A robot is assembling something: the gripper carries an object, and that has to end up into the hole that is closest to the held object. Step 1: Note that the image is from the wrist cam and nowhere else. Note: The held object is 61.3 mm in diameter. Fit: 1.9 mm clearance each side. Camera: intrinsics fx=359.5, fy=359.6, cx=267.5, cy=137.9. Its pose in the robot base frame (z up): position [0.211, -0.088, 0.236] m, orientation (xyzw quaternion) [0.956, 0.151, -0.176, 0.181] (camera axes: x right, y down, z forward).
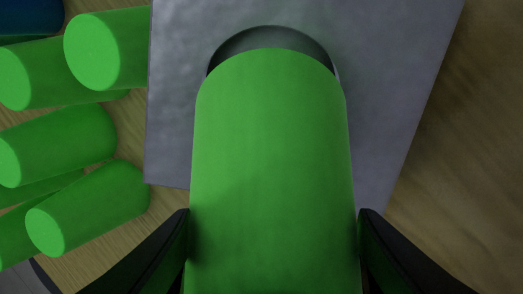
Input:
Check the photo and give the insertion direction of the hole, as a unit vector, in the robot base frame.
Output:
[-0.39, 0.00, -0.92]
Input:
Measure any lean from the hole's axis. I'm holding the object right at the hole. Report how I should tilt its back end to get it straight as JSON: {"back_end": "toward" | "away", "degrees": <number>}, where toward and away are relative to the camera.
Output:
{"back_end": "toward", "degrees": 17}
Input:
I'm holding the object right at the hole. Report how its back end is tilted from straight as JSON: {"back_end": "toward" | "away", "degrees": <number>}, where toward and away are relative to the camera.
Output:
{"back_end": "away", "degrees": 17}
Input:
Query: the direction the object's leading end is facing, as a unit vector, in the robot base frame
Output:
[-0.45, 0.28, -0.85]
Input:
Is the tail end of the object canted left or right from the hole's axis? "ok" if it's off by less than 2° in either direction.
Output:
ok
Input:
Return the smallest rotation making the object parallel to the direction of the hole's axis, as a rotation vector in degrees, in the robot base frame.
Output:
[-15, -4, 6]
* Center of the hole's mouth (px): (270, 97)
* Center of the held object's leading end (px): (270, 116)
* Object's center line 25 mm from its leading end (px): (271, 158)
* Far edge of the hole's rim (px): (269, 159)
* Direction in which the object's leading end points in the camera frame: [0.00, -0.66, 0.75]
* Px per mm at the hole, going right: 2.1
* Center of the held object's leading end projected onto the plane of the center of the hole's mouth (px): (270, 99)
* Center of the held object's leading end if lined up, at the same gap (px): (270, 113)
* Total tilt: 17°
